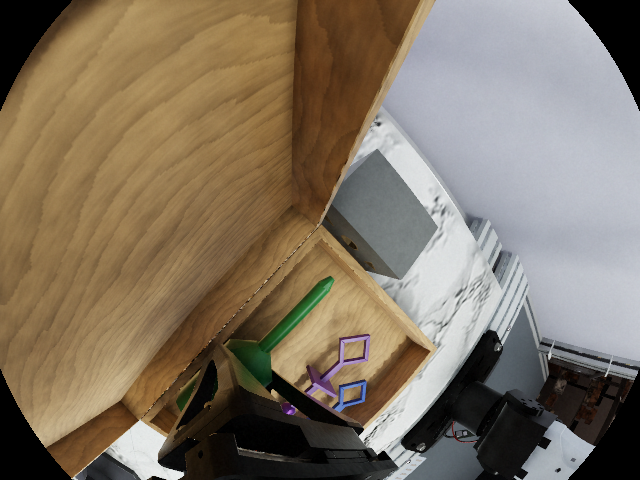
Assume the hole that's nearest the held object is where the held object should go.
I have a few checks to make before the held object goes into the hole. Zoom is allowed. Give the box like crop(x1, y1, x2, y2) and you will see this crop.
crop(290, 220, 390, 320)
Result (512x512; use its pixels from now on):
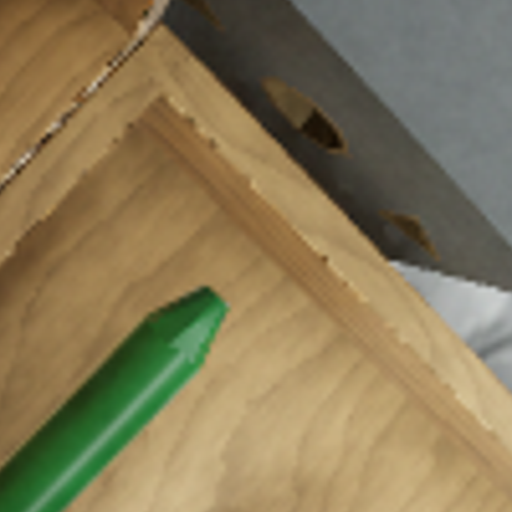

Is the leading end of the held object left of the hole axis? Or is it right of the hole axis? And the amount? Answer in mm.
6.1 mm right
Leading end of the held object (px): (217, 294)
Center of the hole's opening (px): (304, 117)
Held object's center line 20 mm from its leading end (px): (100, 417)
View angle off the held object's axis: 88°
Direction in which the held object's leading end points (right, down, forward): [0.69, -0.72, 0.11]
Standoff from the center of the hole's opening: 22.5 mm
